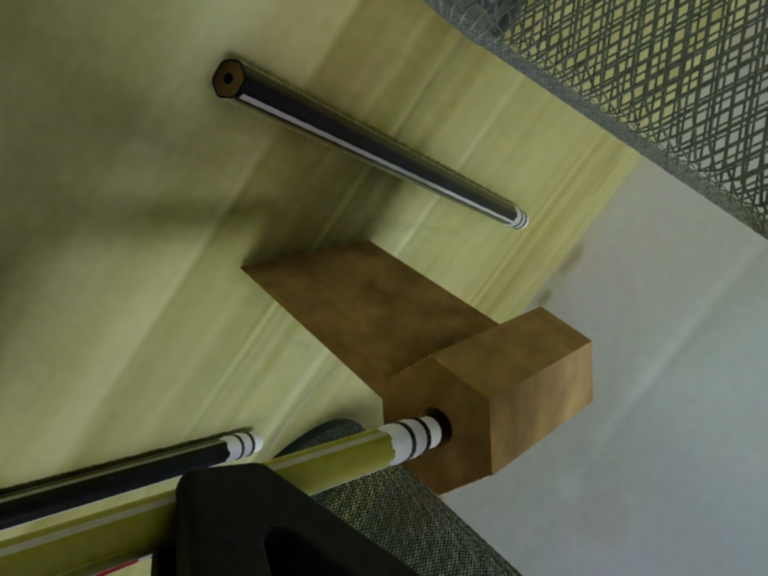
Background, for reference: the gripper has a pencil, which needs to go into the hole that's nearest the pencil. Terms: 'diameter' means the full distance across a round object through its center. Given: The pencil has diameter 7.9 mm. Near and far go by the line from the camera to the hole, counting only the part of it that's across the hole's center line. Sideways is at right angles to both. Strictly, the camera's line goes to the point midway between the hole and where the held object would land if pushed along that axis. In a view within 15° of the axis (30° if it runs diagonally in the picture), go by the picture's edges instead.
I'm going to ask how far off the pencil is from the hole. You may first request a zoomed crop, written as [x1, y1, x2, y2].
[340, 380, 500, 540]
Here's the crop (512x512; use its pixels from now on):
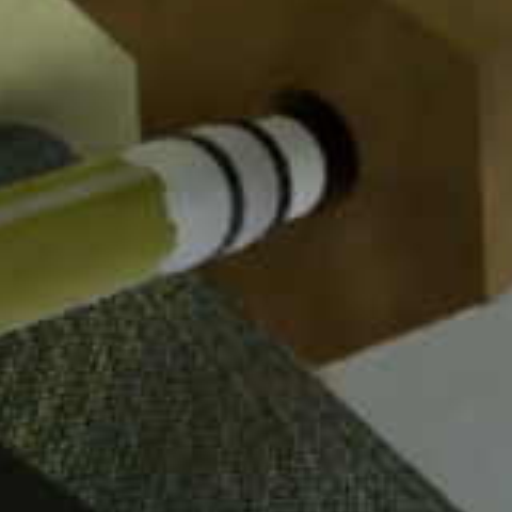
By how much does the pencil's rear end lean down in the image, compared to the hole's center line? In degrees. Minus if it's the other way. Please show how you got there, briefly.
Leading end at (288, 164)
20 mm back along its center line: (96, 228)
If it were straight, that would be at (102, 271)
The difference has a component of 40.6 px up in the image
At about 17.17 px/mm, that's 40.6 / 17.17 = 2.4 mm
Its rear end leans asin(2.4 / 20) = 7° that way, so its leading end points down in the image
Answer: -7
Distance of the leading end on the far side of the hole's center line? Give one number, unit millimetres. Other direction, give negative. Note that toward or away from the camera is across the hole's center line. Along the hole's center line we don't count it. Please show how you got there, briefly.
Leading end at (288, 164), hole at (302, 150)
Gap along the axis ≈ 0.7 mm
Pushed straight in, it lands at (293, 161)
Its miss has a component of 12.6 px away from the camera
Scale that way ≈ 11.88 px/mm
Offset = 12.6 / 11.88 = 1.1 mm
Answer: 1.1
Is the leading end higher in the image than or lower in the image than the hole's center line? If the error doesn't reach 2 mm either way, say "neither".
neither
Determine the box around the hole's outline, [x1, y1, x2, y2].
[247, 86, 358, 214]
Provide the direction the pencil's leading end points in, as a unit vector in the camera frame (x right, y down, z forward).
[0.61, -0.05, 0.79]
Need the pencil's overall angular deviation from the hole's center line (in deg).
7°
